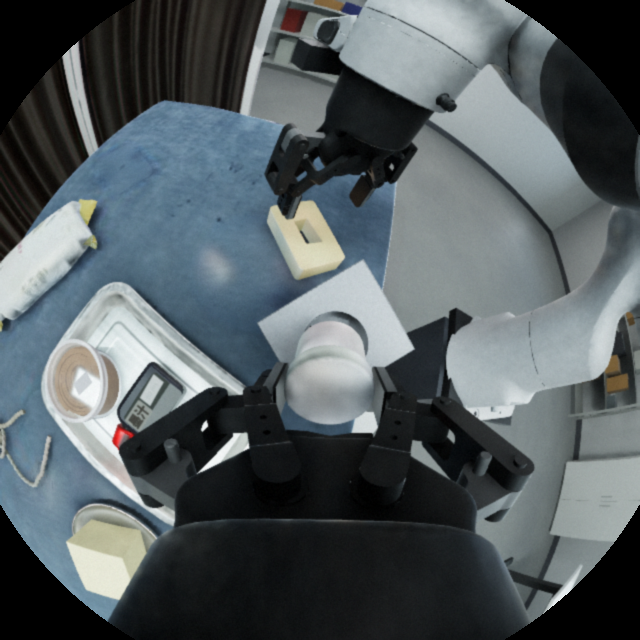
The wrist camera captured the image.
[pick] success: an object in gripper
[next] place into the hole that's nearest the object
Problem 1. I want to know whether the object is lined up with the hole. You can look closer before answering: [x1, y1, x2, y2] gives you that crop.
[280, 250, 440, 410]
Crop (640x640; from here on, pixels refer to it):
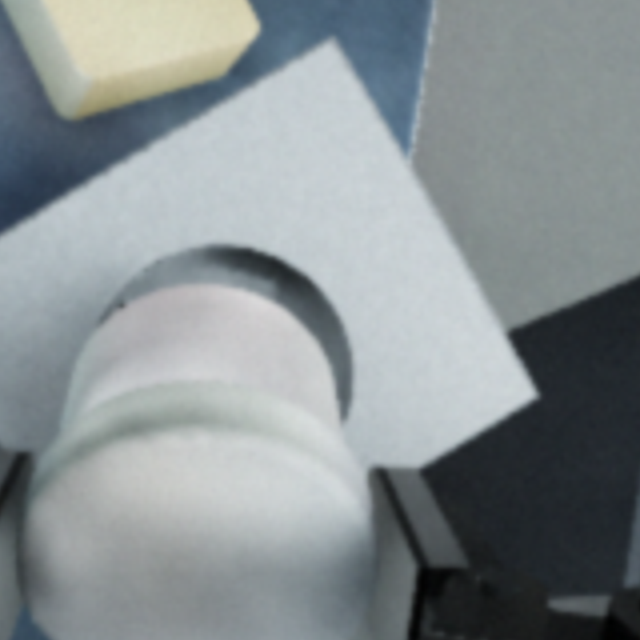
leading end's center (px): (202, 396)
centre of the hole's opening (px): (220, 379)
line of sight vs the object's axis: 33 degrees
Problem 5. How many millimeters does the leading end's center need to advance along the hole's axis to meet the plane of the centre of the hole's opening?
Hard to tell from nearly end-on: roughly 12 to 33 mm. A side view would settle it.
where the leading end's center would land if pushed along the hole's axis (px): (205, 383)
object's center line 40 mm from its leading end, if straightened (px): (193, 438)
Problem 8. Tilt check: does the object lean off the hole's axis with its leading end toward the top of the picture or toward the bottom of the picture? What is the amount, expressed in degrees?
up, 24 degrees
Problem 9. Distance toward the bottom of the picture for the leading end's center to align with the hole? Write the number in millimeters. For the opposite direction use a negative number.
-0.8
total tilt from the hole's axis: 24 degrees
